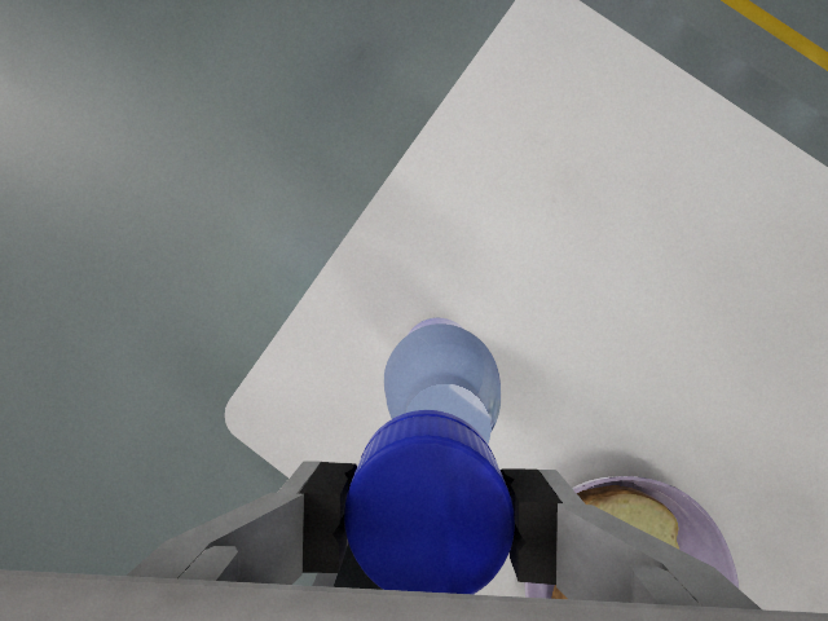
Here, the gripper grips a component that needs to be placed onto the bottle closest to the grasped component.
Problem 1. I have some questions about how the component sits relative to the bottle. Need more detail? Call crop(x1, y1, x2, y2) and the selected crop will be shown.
crop(240, 351, 510, 621)
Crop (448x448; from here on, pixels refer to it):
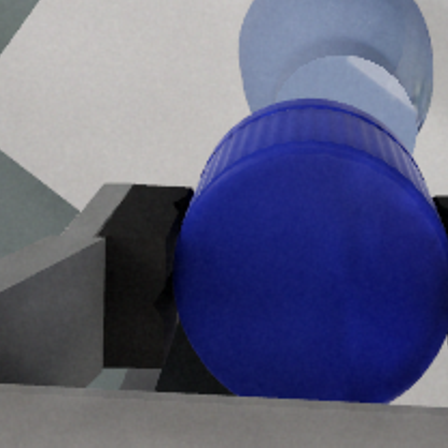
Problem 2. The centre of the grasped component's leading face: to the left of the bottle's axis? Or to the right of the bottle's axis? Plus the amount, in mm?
Left, 7.7 mm
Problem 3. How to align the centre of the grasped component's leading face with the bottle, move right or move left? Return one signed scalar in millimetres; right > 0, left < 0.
+7.7
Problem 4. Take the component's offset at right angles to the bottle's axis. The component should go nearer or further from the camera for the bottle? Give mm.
Nearer, 1.6 mm.
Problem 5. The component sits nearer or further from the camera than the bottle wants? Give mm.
Further, 1.6 mm.
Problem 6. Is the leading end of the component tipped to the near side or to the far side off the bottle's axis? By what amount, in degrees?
Far side, 1°
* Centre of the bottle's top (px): [344, 126]
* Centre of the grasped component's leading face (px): [311, 212]
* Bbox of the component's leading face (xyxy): [197, 97, 429, 328]
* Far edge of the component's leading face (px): [319, 329]
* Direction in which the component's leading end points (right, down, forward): [0.05, 0.01, 1.00]
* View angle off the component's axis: 29°
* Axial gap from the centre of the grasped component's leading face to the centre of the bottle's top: 32.6 mm
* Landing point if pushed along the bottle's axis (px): [312, 134]
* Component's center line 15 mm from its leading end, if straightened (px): [310, 272]
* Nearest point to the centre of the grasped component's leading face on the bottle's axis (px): [355, 201]
